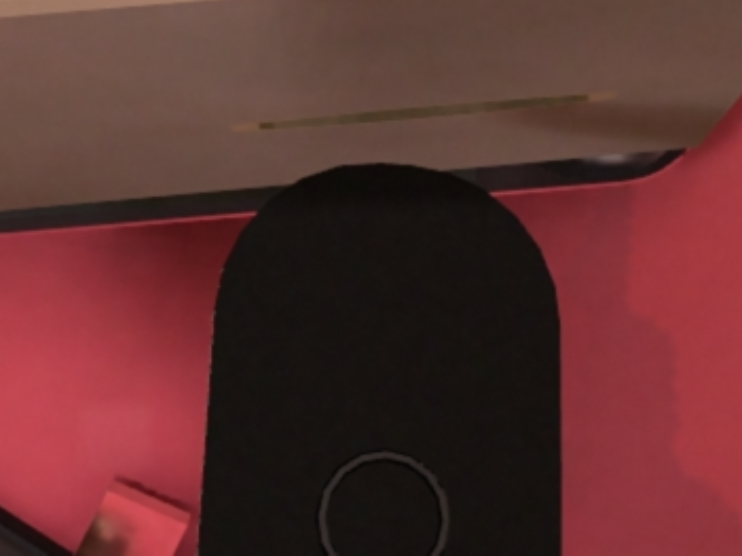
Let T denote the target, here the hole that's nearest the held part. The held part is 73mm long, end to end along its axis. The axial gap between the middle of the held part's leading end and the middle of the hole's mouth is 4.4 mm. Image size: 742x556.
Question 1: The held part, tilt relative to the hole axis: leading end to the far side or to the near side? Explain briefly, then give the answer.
If it were straight, the held part would be seen about 79° from end-on
It's seen about 73° from end-on
Its rear end leans 79 - 73 = 6° to the near side, so its leading end points to the far side
So: Far side
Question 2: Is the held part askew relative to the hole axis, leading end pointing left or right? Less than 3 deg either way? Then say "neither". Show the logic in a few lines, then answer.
Leading end at (393, 166)
10 mm back along its center line: (387, 359)
If it were straight, that would be at (411, 361)
The difference has a component of 23.2 px left
At about 19.96 px/mm, that's 23.2 / 19.96 = 1.2 mm
Its rear end leans asin(1.2 / 10) = 7° that way, so its leading end points right
So: Right
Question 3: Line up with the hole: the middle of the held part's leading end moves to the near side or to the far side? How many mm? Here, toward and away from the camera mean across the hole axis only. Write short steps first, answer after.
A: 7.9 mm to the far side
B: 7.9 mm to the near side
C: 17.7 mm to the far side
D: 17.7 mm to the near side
Leading end at (393, 166), hole at (425, 112)
Gap along the axis ≈ 4.4 mm
Pushed straight in, it lands at (386, 83)
Its miss has a component of 32.2 px to the near side
Scale that way ≈ 4.09 px/mm
Offset = 32.2 / 4.09 = 7.9 mm
So: A
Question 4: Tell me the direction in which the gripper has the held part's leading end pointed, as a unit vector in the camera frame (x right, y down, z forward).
[0.02, -0.92, 0.40]
